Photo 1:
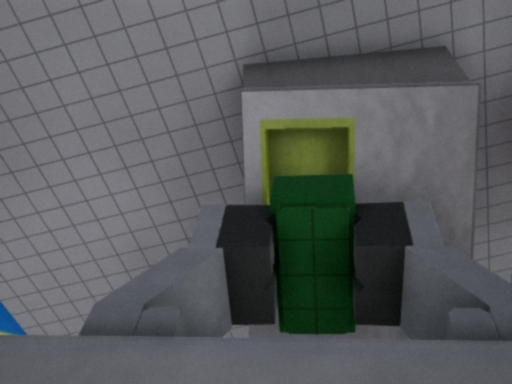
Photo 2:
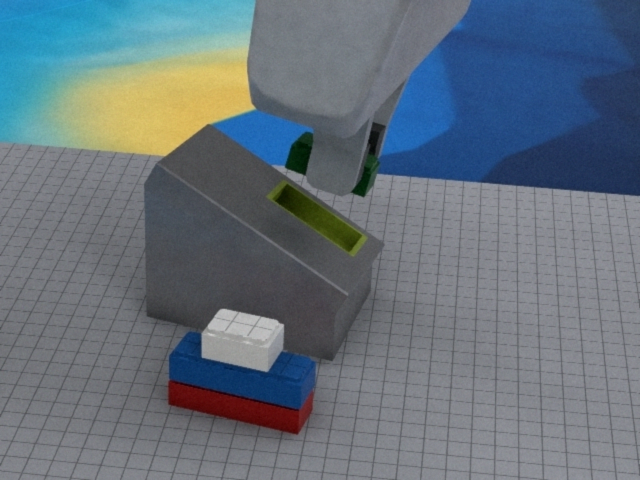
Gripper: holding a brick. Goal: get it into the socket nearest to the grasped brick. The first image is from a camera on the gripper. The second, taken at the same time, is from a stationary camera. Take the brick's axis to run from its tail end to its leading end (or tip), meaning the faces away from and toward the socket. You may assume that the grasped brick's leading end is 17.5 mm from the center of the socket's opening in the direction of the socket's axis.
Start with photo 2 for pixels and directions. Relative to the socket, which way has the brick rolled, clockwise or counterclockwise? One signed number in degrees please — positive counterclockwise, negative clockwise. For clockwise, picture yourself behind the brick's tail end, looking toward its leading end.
1

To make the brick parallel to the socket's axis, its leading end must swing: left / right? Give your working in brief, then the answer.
Leading end at (329, 176)
10 mm back along its center line: (336, 152)
If it were straight, that would be at (342, 155)
The difference has a component of 6.8 px left
At about 2.69 px/mm, that's 6.8 / 2.69 = 2.5 mm
Its tail end leans asin(2.5 / 10) = 14° that way, so its leading end points right
So: left

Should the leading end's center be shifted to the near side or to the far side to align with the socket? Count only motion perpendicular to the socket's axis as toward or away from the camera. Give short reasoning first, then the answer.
Photo 2: leading end at (329, 176), socket at (317, 217)
Photo 1: leading end at (315, 243), socket at (307, 202)
Let g be the gap along the axis, d the offset away from photo 2's camera, and s the offset to the right in photo 2
s ≈ -4.7 mm
In photo 2 it looks 15.2 mm out along the axis: 0.9 g + 0.43 d = 15.2
In photo 1 it looks 2.0 mm across the axis (right is positive): -0.99 d - 0.13 s = 2.0
Solving: g = 17.6 mm, d = -1.4 mm
So: far side

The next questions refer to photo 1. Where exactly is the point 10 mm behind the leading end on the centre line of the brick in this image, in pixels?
(314, 270)

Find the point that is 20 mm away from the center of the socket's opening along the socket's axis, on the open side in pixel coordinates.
(306, 225)

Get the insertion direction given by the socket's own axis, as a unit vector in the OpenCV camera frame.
[0.10, -0.21, 0.97]

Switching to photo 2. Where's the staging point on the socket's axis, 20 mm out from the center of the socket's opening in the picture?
(344, 176)

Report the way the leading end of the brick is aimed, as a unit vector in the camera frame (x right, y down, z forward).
[-0.27, 0.87, 0.40]

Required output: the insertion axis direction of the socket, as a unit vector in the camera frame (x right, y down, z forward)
[-0.49, 0.75, 0.44]

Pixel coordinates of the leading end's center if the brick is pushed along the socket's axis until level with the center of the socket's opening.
(306, 212)

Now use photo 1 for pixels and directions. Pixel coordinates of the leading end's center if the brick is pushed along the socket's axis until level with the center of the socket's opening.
(315, 221)
